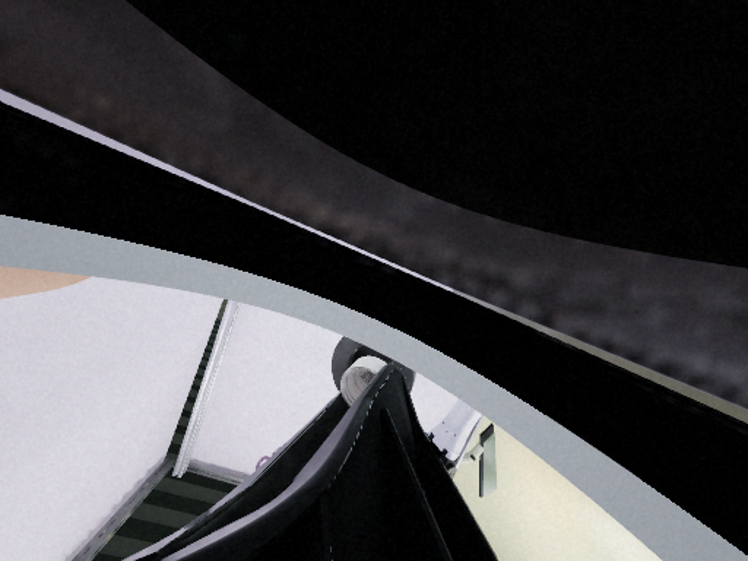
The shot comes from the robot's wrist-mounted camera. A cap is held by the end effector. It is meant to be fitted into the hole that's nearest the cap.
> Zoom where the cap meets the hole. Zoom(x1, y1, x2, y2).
zoom(310, 300, 460, 450)
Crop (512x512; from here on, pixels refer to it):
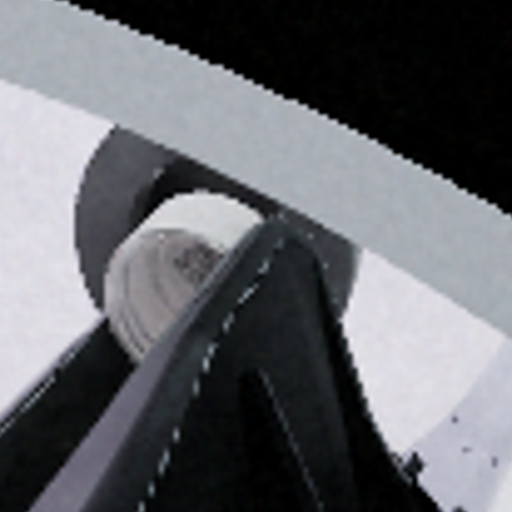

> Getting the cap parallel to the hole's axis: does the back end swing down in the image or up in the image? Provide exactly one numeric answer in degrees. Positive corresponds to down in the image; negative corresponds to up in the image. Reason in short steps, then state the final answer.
Leading end at (216, 265)
10 mm back along its center line: (195, 300)
If it were straight, that would be at (198, 288)
The difference has a component of 12.6 px down in the image
At about 6.1 px/mm, that's 12.6 / 6.1 = 2.1 mm
Its back end leans asin(2.1 / 10) = 12° that way, so its leading end points up in the image
So: -12

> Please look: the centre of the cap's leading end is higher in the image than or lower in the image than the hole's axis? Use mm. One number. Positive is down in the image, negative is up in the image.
0.7

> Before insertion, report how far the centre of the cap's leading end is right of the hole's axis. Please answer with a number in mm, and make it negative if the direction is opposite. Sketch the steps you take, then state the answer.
Leading end at (216, 265), hole at (205, 242)
Gap along the axis ≈ 8.6 mm
Pushed straight in, it lands at (230, 249)
Its miss has a component of 25.4 px right
Scale that way ≈ 5.05 px/mm
Offset = 25.4 / 5.05 = 5.0 mm
So: 5.0
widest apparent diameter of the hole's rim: 177 px
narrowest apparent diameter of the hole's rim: 155 px
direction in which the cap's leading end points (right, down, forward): [0.35, -0.18, 0.92]
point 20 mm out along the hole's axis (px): (167, 283)
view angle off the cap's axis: 39 degrees
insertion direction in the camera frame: [0.30, 0.03, 0.95]
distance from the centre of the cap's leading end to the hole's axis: 5.1 mm
